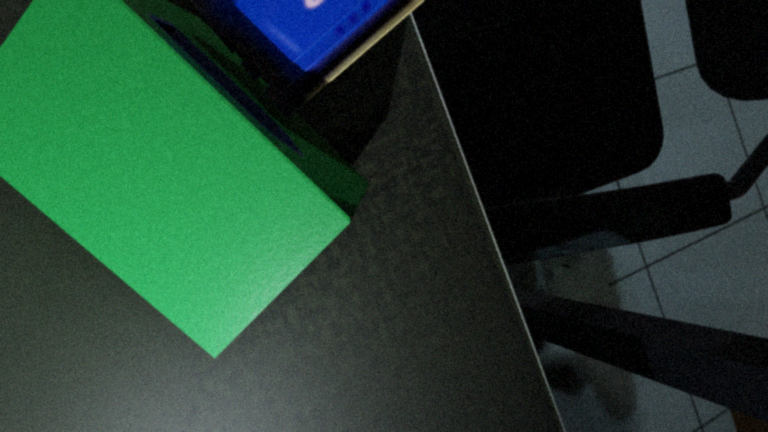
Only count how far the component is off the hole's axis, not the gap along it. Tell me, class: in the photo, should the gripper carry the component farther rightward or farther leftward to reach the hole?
It should carry it farther rightward.
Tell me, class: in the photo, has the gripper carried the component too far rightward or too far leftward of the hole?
It has carried it too far leftward.
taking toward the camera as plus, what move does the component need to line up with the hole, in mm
+10 mm
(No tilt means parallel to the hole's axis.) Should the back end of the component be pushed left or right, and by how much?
Left, 7°
